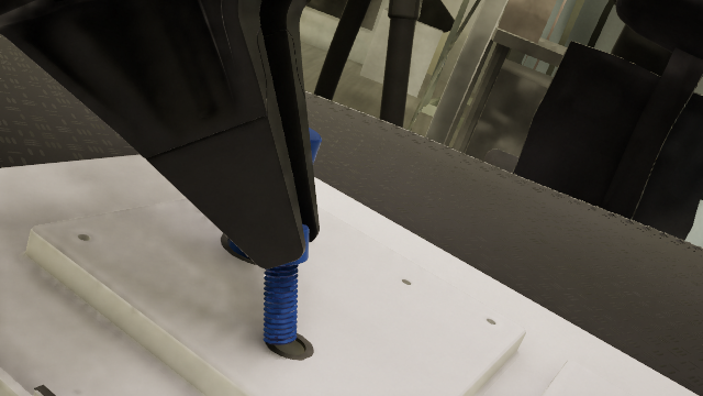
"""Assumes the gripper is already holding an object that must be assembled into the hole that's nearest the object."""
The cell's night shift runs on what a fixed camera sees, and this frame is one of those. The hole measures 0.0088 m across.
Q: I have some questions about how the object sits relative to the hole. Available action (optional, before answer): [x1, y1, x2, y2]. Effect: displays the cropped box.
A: [190, 220, 360, 390]
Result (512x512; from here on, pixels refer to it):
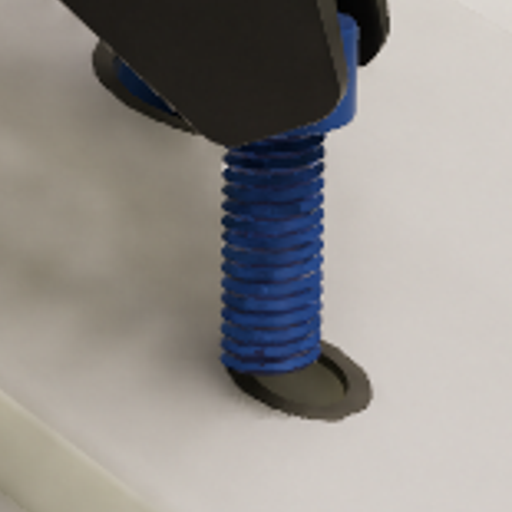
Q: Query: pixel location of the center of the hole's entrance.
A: [298, 372]
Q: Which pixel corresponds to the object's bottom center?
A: [270, 358]
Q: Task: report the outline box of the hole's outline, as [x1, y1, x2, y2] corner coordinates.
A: [247, 340, 348, 405]
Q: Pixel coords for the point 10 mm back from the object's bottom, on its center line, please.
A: [272, 239]
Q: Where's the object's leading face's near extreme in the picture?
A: [260, 377]
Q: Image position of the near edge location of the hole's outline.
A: [288, 400]
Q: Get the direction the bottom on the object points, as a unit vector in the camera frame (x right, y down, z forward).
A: [-0.03, 0.99, 0.16]
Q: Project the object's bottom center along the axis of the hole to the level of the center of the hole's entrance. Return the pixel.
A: [260, 384]
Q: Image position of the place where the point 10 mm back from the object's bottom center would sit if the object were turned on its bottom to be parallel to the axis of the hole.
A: [309, 255]
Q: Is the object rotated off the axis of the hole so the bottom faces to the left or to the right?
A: Right
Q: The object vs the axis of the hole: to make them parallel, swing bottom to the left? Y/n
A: Yes
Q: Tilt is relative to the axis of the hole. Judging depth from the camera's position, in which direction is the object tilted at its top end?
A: Away from the camera's position
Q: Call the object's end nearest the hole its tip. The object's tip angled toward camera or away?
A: toward
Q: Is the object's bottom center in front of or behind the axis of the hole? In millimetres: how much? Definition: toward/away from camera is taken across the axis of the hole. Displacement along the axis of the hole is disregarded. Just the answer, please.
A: 4 mm in front
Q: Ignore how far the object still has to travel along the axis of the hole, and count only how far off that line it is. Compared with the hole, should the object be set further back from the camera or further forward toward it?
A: Further back
